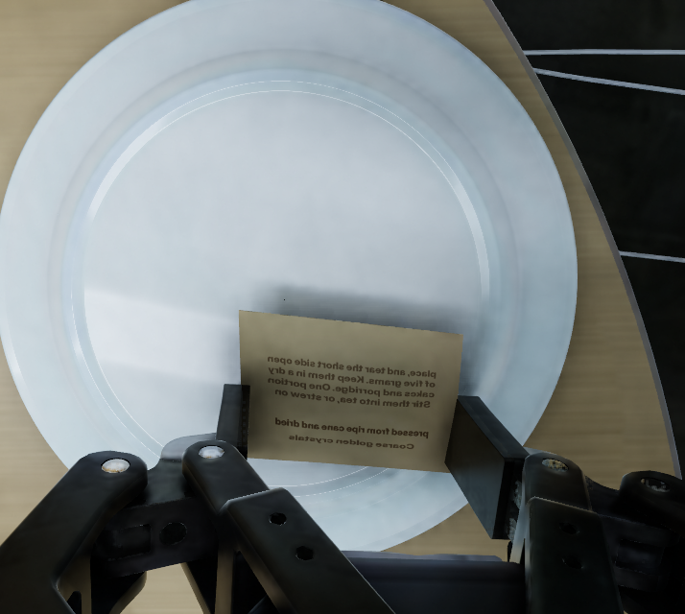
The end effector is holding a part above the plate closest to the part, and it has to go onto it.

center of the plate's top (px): (278, 297)
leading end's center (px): (345, 393)
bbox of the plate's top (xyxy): [56, 63, 507, 510]
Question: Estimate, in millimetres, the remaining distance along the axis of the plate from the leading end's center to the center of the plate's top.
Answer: Hard to tell from nearly end-on: about 13 to 32 mm. A side view would settle it.
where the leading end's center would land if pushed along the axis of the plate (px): (341, 378)
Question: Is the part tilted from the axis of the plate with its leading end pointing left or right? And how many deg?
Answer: left, 2°
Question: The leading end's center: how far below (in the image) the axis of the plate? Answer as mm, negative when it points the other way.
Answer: +25.3
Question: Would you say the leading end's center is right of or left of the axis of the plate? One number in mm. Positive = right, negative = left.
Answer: +19.5
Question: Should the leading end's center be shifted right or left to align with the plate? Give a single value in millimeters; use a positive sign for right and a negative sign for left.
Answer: -19.5
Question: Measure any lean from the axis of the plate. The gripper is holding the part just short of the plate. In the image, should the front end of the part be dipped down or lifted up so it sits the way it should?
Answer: down
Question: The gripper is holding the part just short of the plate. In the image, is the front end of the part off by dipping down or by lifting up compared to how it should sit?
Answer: up
